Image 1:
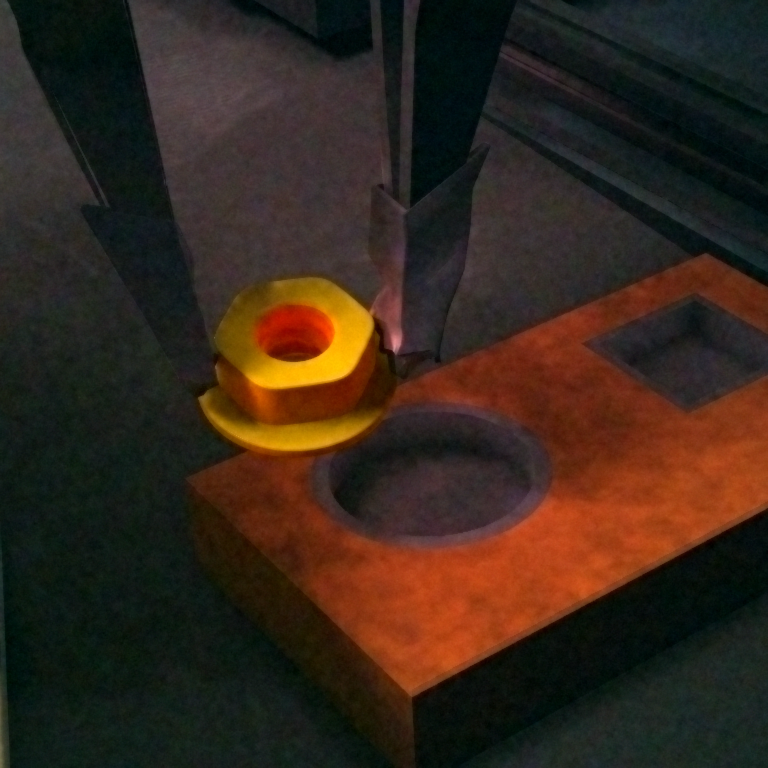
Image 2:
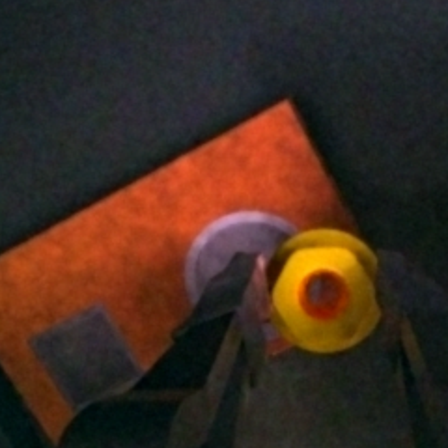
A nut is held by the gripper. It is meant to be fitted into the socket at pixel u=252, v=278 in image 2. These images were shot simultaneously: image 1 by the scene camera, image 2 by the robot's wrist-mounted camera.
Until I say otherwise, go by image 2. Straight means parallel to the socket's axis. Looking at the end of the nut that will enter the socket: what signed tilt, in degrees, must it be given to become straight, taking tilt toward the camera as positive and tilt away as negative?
13°
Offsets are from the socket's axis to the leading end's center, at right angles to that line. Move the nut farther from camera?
Yes
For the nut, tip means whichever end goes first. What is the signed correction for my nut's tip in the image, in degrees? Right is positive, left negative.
-3°
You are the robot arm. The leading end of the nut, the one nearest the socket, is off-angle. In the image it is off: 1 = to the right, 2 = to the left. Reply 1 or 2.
1
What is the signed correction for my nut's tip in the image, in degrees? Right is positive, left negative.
-3°
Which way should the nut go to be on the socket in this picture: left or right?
left
